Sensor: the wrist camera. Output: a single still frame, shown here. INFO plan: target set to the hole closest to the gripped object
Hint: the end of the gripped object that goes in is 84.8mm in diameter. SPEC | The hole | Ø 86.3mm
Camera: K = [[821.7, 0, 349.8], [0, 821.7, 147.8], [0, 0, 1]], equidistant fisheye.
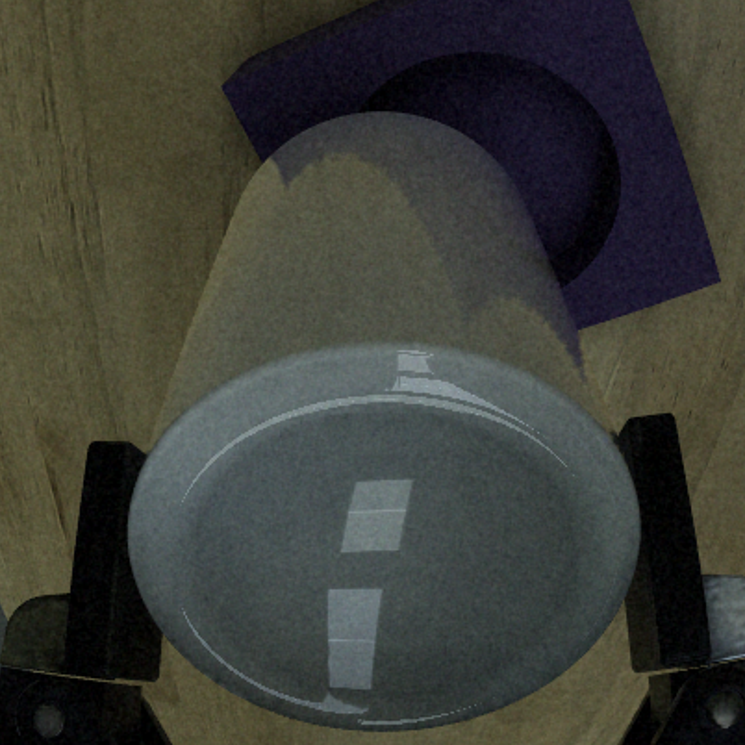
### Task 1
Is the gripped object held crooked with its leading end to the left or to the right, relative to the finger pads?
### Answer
Left
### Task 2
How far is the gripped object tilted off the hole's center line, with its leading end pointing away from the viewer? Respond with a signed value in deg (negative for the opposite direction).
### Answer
14
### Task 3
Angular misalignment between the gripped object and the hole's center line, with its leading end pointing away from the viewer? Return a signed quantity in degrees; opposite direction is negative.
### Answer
14
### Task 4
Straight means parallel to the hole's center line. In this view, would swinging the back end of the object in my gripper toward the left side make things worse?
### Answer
No
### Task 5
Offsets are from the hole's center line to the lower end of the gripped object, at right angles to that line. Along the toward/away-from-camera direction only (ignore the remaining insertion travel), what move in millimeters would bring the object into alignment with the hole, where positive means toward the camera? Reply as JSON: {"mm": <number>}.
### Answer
{"mm": 11.3}
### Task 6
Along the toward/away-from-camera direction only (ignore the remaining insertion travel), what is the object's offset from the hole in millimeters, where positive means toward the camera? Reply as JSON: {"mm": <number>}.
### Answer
{"mm": -11.3}
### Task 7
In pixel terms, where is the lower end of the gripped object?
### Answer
[381, 265]
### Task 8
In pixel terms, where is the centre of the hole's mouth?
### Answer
[478, 191]
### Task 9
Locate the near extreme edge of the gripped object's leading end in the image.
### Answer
[400, 111]
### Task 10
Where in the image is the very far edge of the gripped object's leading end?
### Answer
[364, 402]
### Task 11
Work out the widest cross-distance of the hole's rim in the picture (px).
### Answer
284
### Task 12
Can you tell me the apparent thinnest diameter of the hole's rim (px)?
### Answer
257
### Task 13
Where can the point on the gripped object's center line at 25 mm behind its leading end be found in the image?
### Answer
[382, 299]
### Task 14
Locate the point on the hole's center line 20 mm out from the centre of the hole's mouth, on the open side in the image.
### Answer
[475, 223]
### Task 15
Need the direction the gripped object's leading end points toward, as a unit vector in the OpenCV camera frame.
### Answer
[0.03, -0.19, 0.98]
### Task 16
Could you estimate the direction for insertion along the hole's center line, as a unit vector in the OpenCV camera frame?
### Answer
[0.17, -0.39, 0.90]
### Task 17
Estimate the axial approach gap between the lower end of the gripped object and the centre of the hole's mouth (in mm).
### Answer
31.5
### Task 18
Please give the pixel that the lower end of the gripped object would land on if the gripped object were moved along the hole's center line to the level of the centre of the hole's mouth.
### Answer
[395, 211]
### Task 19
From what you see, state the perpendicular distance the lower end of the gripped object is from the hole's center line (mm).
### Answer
26.0
